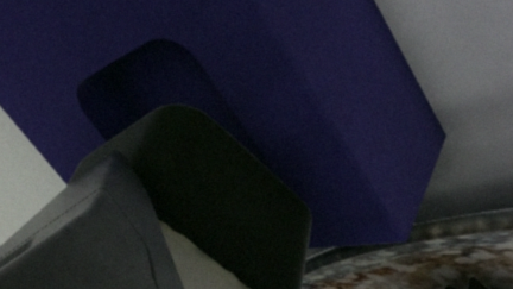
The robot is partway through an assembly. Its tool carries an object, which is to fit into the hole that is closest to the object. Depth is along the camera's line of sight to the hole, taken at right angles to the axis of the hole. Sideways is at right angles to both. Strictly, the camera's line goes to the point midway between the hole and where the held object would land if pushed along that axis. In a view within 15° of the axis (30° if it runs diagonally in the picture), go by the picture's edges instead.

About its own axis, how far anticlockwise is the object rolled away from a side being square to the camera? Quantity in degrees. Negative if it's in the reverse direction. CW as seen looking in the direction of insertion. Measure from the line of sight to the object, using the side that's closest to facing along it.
-31.0
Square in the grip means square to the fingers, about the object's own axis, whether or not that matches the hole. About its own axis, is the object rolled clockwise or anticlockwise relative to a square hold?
Anticlockwise
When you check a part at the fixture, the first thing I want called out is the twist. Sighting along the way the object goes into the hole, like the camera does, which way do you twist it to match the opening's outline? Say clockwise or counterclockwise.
clockwise
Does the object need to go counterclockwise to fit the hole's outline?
No
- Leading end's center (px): [191, 192]
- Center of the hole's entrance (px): [170, 140]
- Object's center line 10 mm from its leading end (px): [177, 230]
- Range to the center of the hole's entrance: 11.9 cm
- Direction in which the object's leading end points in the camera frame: [0.28, -0.73, 0.63]
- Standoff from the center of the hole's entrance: 9 mm
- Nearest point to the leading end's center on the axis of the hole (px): [148, 166]
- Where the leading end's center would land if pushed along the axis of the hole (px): [212, 165]
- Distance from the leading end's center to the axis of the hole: 11 mm
